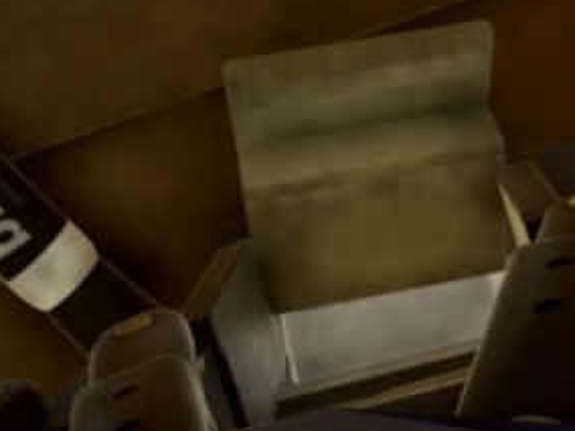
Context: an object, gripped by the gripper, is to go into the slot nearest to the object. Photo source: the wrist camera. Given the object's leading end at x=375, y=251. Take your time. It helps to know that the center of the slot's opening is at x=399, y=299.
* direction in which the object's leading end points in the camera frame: [0.05, 0.75, 0.66]
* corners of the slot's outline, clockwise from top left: x=272, y=276, x=494, y=222, x=532, y=324, x=294, y=384
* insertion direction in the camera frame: [0.05, 0.58, 0.82]

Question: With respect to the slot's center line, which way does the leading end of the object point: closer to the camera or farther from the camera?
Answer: closer

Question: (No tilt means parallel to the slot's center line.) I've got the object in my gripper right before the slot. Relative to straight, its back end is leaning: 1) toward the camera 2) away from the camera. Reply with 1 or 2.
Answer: 2

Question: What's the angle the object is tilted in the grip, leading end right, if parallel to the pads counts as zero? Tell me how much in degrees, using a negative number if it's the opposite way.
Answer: -13

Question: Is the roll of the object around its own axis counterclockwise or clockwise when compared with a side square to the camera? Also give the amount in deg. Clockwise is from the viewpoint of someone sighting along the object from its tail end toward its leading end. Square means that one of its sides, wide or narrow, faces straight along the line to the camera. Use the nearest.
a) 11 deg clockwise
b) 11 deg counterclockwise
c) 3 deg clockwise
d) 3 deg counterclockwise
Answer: b

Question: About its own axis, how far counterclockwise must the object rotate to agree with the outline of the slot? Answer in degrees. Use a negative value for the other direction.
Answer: 2
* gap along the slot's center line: 9 mm
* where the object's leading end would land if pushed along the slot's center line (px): x=376, y=271
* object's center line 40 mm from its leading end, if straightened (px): x=371, y=138
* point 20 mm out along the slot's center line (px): x=400, y=256

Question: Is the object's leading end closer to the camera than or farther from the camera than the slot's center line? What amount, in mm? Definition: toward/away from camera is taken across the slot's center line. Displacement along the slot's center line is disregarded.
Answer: farther, 5 mm

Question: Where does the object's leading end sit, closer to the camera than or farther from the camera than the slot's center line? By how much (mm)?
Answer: farther, 5 mm
